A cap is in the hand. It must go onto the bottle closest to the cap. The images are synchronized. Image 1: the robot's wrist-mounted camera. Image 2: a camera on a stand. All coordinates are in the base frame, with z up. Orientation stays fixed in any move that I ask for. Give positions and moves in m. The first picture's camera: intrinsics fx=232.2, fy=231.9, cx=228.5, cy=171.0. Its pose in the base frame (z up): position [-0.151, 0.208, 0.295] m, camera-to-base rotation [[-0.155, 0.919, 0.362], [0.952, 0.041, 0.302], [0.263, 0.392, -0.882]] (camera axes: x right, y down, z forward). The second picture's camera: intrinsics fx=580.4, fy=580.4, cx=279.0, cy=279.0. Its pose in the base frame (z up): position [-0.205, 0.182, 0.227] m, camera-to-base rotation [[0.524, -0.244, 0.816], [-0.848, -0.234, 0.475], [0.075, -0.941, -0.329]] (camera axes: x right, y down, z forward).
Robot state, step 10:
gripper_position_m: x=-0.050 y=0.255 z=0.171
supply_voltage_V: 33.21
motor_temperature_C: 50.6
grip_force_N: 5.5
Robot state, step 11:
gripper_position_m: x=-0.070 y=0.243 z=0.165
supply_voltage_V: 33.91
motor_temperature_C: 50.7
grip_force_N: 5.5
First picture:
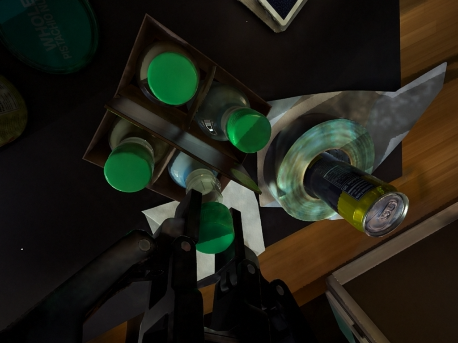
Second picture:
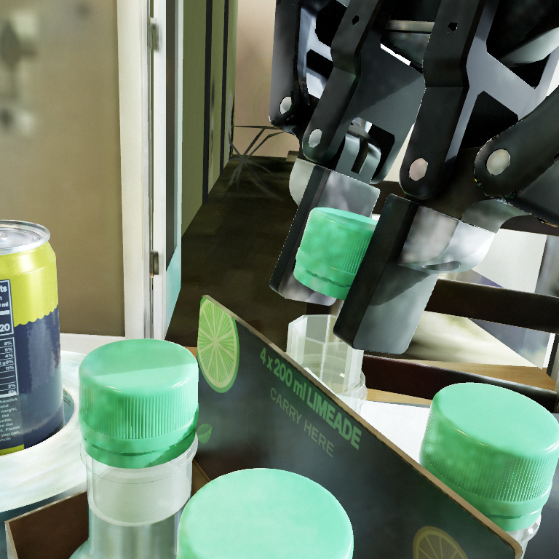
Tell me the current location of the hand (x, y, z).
x=-0.070 y=0.243 z=0.165
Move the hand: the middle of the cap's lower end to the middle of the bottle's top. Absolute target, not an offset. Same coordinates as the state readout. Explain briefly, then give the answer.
Now at x=-0.070 y=0.243 z=0.165
Move by x=-0.004 y=0.000 z=-0.011
x: -0.070 - 0.004 = -0.074
y: 0.243 + 0.000 = 0.243
z: 0.165 - 0.011 = 0.154
=> x=-0.074 y=0.243 z=0.154
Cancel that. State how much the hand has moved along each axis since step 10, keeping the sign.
x=-0.020 y=-0.012 z=-0.006
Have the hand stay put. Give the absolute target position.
x=-0.070 y=0.243 z=0.165
